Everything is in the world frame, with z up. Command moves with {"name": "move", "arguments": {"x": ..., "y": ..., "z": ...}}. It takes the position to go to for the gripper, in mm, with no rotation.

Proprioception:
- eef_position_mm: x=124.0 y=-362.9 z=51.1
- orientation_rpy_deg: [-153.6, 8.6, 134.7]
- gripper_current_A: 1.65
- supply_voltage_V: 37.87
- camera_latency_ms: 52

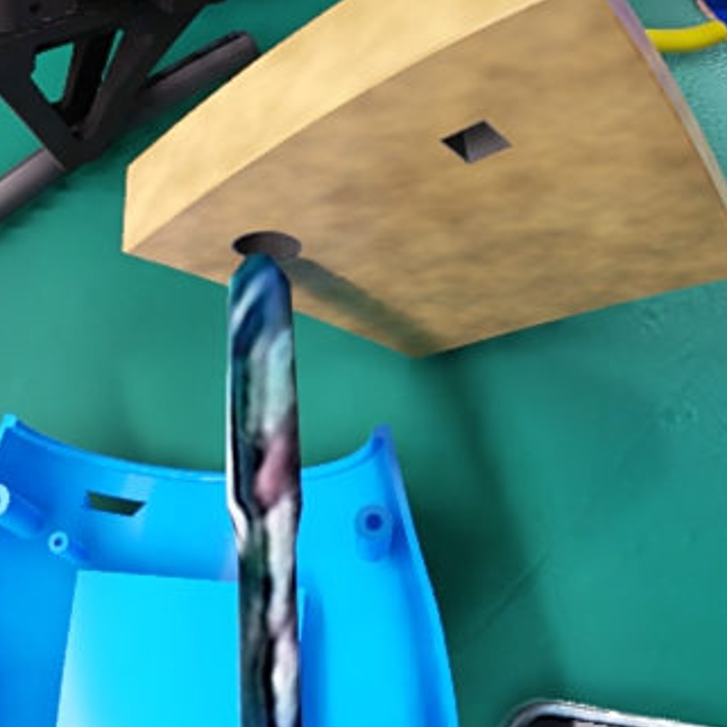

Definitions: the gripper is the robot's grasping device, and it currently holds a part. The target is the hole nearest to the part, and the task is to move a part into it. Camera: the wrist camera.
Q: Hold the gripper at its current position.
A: {"name": "move", "arguments": {"x": 124.0, "y": -362.9, "z": 51.1}}
